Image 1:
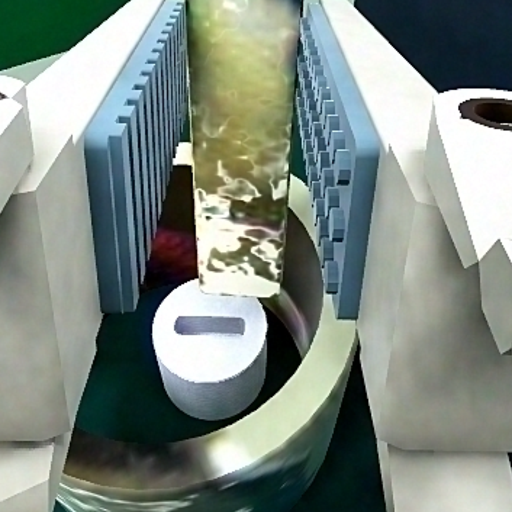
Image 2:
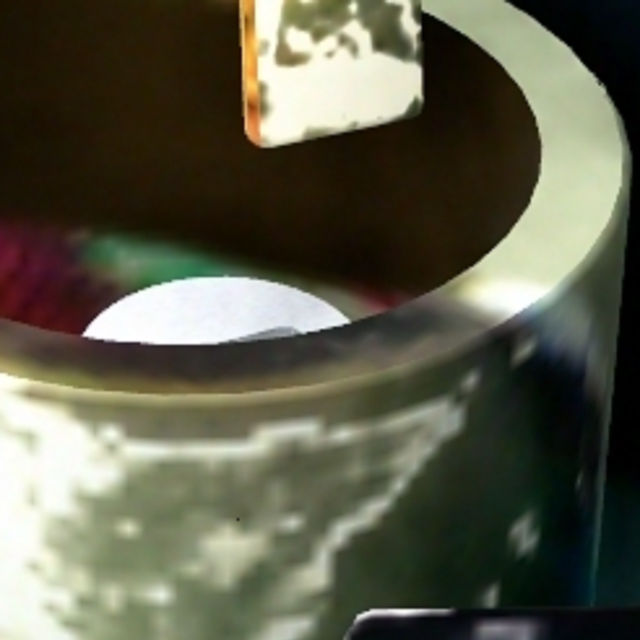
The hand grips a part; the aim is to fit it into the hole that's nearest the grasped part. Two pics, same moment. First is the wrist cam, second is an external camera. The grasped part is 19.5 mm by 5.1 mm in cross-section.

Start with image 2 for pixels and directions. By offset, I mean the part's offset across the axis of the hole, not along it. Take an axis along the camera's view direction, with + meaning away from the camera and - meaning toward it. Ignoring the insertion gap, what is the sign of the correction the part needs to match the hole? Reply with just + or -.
+

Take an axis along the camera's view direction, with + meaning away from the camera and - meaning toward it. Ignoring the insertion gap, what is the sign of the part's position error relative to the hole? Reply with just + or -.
-

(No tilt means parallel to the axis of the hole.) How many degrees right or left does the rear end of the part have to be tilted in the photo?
3° right.

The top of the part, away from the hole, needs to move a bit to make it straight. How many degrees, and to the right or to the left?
3° to the right

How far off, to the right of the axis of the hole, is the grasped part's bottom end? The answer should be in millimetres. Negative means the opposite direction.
11.4

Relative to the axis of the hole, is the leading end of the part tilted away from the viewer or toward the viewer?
Toward

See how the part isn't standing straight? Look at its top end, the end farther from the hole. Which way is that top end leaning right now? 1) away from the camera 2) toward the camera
1
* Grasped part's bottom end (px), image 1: [240, 290]
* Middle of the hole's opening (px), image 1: [209, 325]
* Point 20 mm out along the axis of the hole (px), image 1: [205, 289]
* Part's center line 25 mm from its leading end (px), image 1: [241, 216]
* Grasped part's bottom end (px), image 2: [334, 129]
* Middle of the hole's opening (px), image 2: [222, 358]
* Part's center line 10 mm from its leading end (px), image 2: [332, 41]
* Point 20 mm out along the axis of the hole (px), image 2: [224, 207]
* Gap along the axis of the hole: 31.3 mm
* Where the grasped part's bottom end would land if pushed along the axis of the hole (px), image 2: [326, 371]
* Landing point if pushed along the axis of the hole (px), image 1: [241, 349]
